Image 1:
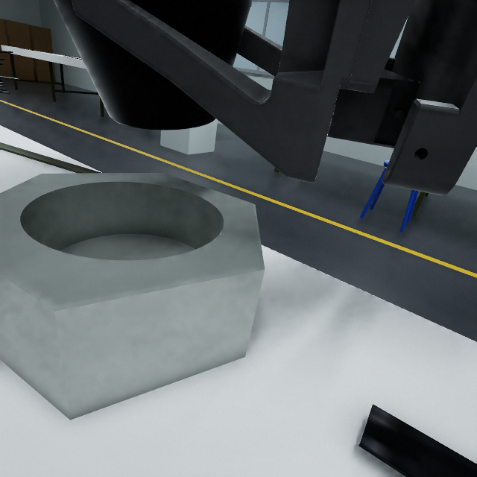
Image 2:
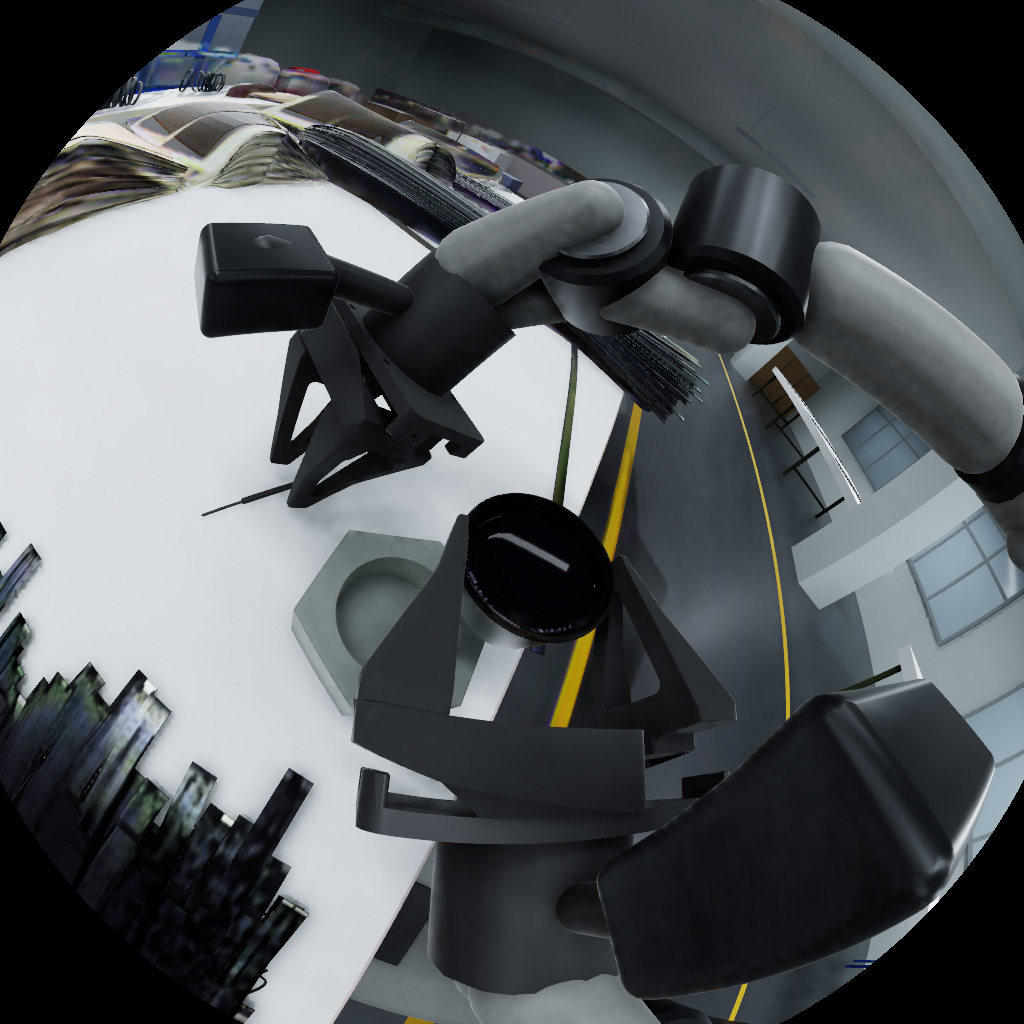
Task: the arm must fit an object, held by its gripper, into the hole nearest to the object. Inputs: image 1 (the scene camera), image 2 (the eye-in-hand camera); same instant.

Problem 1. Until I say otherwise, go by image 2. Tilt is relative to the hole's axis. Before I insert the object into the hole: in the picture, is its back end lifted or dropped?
Lifted
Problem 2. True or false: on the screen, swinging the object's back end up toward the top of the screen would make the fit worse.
True
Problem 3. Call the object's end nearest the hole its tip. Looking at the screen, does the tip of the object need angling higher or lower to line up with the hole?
Higher
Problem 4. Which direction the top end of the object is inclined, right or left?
It is inclined to the left.
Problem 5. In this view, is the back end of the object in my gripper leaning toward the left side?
Yes
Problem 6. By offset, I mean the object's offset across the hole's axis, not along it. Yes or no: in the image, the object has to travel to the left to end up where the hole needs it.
Yes
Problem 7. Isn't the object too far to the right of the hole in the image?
Yes
